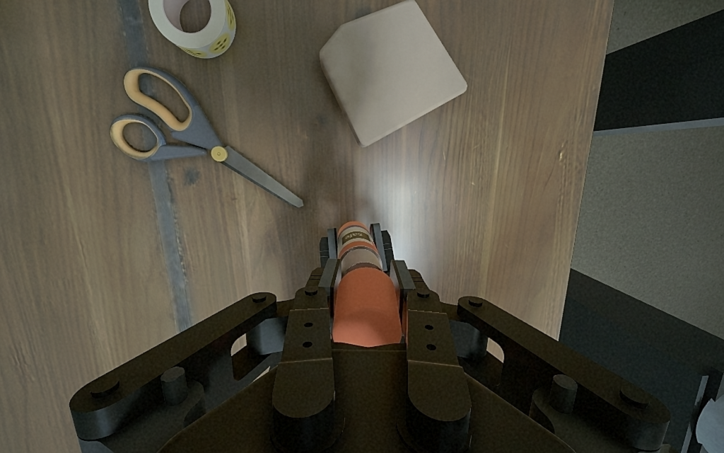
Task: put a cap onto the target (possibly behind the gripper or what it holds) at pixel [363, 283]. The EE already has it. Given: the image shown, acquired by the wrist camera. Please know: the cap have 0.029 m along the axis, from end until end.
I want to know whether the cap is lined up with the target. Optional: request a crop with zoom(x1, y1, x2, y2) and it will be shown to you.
zoom(280, 220, 430, 370)
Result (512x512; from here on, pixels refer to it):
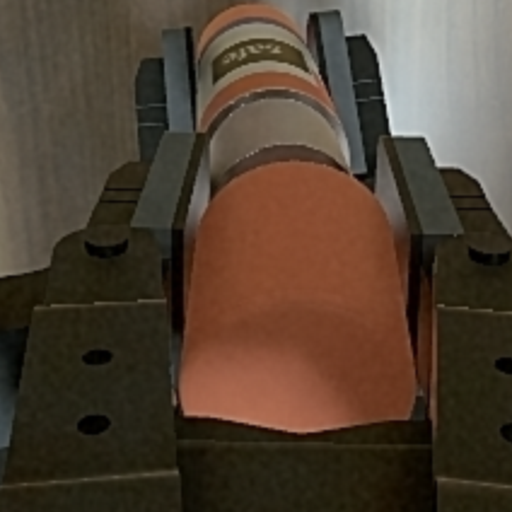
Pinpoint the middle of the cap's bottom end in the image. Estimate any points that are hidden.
(294, 247)
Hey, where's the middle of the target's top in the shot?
(285, 217)
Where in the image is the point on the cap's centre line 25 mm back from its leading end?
(297, 373)
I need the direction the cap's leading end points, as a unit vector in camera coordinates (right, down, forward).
[0.00, -0.37, 0.93]
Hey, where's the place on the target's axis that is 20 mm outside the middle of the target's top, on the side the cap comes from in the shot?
(298, 277)
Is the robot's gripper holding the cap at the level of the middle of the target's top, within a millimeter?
no
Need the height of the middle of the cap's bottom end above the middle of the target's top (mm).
17.2 mm
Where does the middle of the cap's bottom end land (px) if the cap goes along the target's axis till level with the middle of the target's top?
(283, 198)
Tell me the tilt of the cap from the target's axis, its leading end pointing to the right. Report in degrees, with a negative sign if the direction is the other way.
6.3
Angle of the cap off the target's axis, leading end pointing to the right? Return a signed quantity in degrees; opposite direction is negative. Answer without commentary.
6.3
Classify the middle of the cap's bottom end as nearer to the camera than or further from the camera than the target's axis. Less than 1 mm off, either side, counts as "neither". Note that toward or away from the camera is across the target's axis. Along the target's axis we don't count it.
nearer
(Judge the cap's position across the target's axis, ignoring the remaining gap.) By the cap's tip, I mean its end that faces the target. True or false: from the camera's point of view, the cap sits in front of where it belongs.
True
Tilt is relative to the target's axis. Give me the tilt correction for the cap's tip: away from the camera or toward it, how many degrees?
Away from the camera, 7.8°
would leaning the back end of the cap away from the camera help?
no
